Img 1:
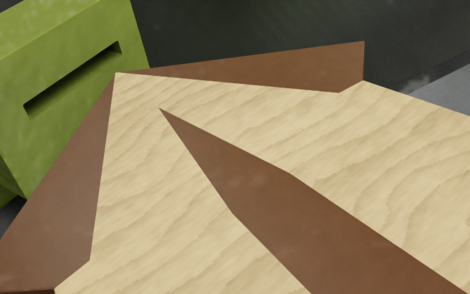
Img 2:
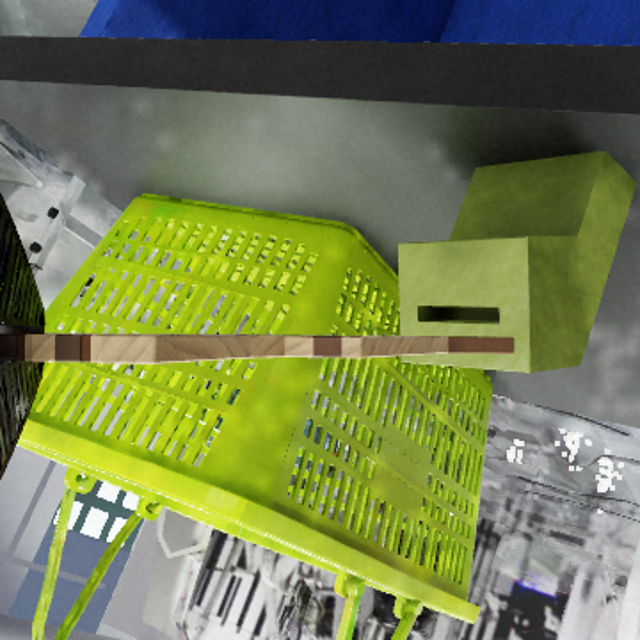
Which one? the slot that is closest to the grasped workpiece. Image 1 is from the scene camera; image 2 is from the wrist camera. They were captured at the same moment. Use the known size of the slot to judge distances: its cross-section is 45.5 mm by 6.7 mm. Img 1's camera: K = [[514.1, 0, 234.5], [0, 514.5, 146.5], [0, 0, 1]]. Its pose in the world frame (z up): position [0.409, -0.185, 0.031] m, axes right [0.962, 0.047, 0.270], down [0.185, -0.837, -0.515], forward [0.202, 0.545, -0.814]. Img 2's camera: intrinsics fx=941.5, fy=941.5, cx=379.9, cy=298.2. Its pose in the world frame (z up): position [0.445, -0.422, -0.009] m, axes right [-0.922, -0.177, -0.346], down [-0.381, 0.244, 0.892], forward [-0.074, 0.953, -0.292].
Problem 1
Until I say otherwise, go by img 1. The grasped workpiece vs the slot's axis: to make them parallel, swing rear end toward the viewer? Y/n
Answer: No

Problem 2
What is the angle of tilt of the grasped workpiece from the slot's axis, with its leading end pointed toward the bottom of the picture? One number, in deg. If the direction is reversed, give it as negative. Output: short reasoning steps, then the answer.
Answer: Leading end at (117, 78)
50 mm back along its center line: (212, 157)
If it were straight, that would be at (244, 119)
The difference has a component of 45.7 px toward the bottom of the picture
At about 3.74 px/mm, that's 45.7 / 3.74 = 12.2 mm
Its rear end leans asin(12.2 / 50) = 14° that way, so its leading end points toward the top of the picture
Answer: -14

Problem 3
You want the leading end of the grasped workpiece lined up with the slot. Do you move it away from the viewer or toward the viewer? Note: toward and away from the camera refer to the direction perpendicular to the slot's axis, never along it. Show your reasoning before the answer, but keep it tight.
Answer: Img 1: leading end at (117, 78), slot at (76, 78)
Img 2: leading end at (410, 342), slot at (456, 314)
Let g be the gap along the axis, d the offset away from img 1's camera, and s the offset downward in img 1
s ≈ -4.2 mm
In img 1 it looks 12.0 mm out along the axis: 0.65 g + 0.76 d + 0.01 s = 12.0
In img 2 it looks 9.2 mm across the axis (down is positive): -0.77 d - 0.64 s = 9.2
Solving: g = 28.4 mm, d = -8.5 mm
Answer: Away
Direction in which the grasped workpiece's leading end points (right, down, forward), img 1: [-0.63, -0.49, 0.60]
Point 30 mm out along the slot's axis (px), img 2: (401, 318)
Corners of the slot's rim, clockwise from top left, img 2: (417, 305), (499, 307), (499, 324), (417, 321)
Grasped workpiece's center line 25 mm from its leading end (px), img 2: (373, 342)
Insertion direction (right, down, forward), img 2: [0.75, -0.04, 0.66]
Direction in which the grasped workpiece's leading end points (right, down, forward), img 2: [0.55, 0.04, 0.84]
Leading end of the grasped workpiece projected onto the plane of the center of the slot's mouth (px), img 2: (462, 337)
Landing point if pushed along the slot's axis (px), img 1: (61, 60)

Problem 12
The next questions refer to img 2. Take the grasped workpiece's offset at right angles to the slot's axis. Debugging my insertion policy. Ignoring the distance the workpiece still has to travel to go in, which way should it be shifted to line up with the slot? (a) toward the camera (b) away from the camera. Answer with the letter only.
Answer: b

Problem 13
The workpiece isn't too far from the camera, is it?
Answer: No, it isn't.

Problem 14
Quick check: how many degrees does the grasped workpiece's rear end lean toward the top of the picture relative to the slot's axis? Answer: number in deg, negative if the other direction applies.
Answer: 3

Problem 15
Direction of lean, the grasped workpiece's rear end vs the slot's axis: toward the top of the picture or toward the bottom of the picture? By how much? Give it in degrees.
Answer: 3 deg up
